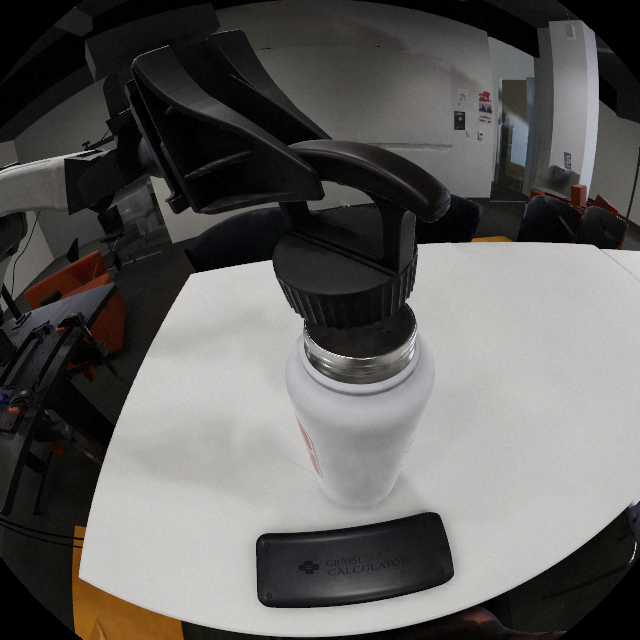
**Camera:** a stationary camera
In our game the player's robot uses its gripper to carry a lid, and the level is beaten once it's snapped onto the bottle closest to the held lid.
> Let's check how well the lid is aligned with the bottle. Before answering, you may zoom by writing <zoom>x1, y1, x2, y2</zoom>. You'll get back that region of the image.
<zoom>220, 30, 590, 400</zoom>
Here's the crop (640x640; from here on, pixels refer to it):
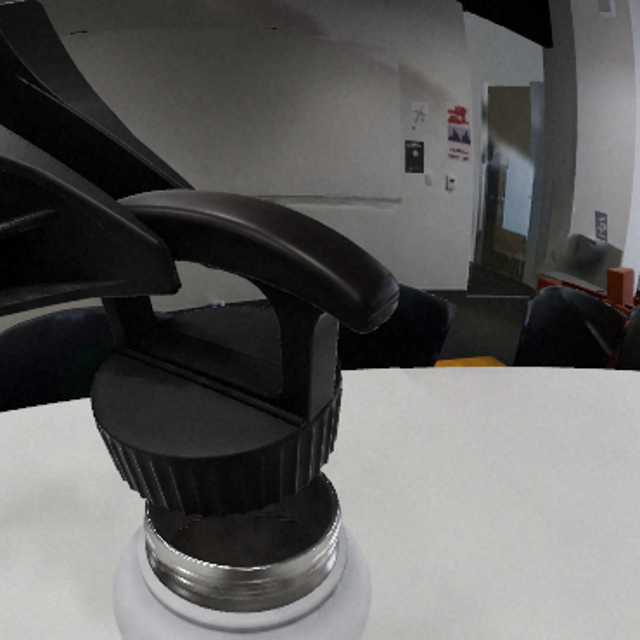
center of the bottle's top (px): [241, 496]
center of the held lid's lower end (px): [222, 426]
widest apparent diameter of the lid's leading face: 226 px
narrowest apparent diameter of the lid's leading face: 155 px
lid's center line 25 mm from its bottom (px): [211, 357]
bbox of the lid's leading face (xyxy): [112, 361, 337, 518]
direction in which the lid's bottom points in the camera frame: [0.19, 0.62, 0.76]
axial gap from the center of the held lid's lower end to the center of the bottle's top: 15.0 mm
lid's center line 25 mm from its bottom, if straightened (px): [218, 348]
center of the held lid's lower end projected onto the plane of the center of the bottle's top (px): [224, 467]
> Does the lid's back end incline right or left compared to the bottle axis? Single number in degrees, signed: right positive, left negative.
-4
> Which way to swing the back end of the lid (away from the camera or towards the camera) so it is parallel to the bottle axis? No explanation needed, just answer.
away
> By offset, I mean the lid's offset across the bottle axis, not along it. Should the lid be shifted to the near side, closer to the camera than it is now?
Yes
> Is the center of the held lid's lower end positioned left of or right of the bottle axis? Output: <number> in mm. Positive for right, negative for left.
-5.0
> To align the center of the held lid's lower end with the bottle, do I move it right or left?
right
